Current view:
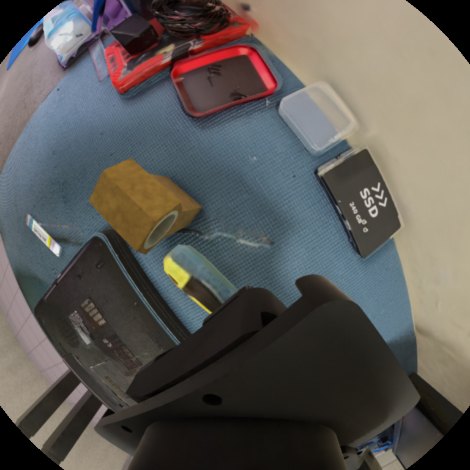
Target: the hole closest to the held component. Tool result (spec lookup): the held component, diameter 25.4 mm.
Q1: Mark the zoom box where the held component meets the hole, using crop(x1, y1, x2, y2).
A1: crop(90, 170, 250, 330)
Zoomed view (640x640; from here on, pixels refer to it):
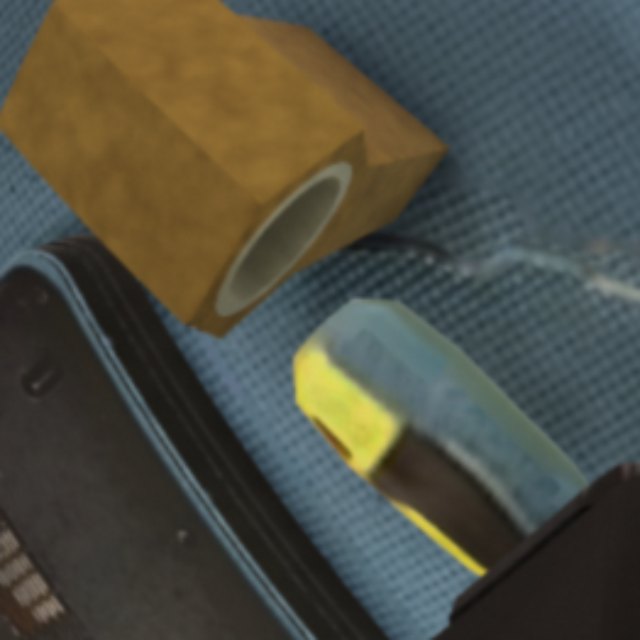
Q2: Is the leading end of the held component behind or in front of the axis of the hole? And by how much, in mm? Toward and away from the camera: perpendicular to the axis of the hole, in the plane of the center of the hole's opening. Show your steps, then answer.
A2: Leading end at (320, 325), hole at (285, 240)
Gap along the axis ≈ 14.1 mm
Pushed straight in, it lands at (254, 266)
Its miss has a component of 6.3 px toward the viewer
Scale that way ≈ 1.56 px/mm
Offset = 6.3 / 1.56 = 4.0 mm
So: In front, 4.0 mm
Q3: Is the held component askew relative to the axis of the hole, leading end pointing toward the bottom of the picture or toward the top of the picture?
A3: Up
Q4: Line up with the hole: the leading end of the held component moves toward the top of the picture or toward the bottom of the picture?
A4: Up
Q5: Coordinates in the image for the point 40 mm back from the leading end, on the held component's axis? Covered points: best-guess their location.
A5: (507, 503)
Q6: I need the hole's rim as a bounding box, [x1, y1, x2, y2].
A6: [228, 176, 340, 302]
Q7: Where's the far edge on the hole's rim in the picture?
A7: (298, 254)
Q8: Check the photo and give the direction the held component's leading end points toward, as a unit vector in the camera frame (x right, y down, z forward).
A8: [-0.72, -0.69, -0.04]
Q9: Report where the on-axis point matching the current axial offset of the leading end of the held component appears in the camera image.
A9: (349, 297)
